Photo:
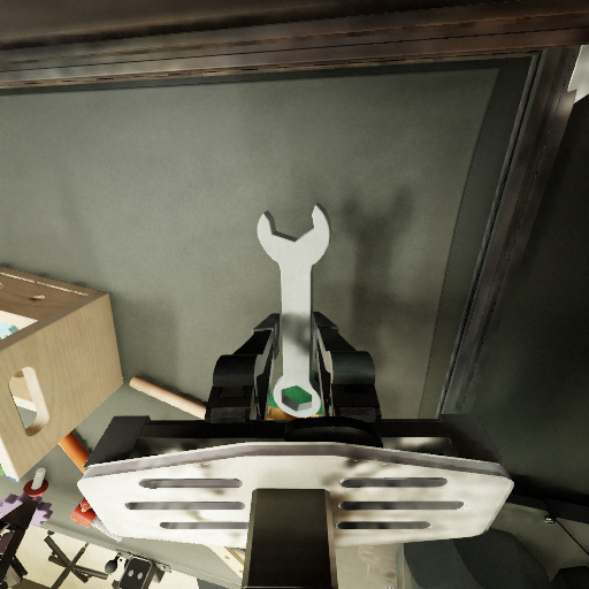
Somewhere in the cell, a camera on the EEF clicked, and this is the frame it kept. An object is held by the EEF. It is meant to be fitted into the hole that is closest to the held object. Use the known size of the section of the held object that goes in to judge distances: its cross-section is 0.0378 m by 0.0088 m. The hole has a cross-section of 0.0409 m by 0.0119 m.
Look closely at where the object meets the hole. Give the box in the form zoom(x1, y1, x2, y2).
zoom(190, 260, 390, 460)
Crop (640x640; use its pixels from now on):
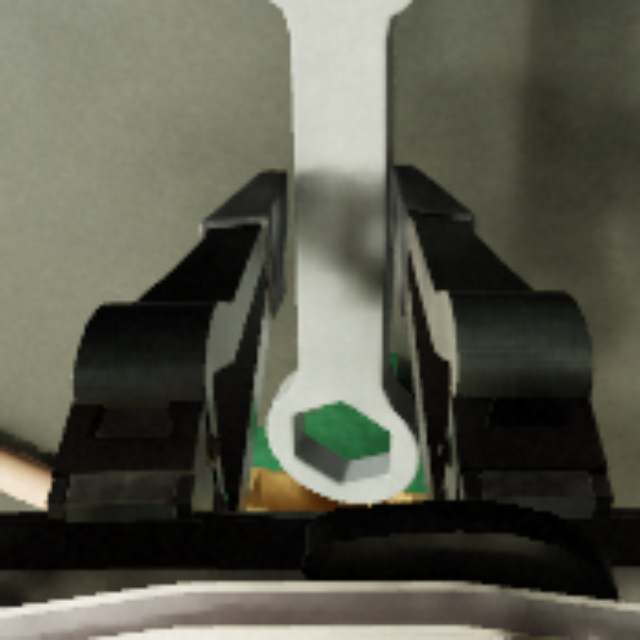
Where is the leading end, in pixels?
[347, 489]
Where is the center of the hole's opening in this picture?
[328, 500]
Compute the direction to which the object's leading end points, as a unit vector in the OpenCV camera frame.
[0.01, 0.90, 0.44]
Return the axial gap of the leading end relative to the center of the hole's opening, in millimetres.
4 mm
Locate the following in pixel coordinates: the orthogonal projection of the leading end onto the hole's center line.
[328, 488]
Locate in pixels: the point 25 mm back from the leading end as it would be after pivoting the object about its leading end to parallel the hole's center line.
[344, 411]
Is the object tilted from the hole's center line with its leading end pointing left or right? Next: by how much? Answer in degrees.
left, 1°
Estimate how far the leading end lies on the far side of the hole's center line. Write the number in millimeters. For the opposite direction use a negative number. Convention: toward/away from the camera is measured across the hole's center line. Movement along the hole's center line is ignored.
-1
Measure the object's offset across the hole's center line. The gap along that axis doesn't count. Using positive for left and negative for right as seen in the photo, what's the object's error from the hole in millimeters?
-5 mm
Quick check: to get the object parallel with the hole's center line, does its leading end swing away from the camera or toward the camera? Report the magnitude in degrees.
toward, 2°
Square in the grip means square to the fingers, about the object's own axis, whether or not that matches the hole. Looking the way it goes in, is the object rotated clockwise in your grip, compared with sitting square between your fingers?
Yes
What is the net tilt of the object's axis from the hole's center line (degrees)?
2°
